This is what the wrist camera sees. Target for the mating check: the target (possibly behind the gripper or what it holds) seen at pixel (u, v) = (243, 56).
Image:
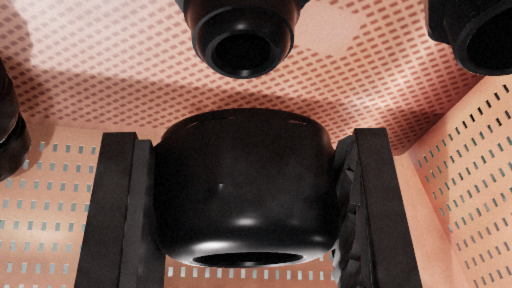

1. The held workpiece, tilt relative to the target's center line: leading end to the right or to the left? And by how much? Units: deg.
1 deg right

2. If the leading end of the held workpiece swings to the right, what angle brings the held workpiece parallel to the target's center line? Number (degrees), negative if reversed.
-1
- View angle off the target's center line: 50 deg
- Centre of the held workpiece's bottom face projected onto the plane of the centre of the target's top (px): (242, 47)
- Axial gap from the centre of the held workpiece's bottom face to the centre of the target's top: 28.1 mm
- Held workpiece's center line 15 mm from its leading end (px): (247, 206)
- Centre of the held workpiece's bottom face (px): (245, 142)

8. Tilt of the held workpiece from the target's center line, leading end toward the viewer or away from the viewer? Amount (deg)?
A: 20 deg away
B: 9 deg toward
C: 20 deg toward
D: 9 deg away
B
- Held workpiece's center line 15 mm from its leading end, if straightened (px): (247, 203)

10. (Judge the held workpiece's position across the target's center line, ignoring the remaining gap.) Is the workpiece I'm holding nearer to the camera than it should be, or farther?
It's nearer than it should be.

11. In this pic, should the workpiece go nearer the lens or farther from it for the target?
Farther
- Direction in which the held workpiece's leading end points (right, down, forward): [-0.03, -0.94, 0.35]
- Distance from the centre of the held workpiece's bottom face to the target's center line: 3.5 mm
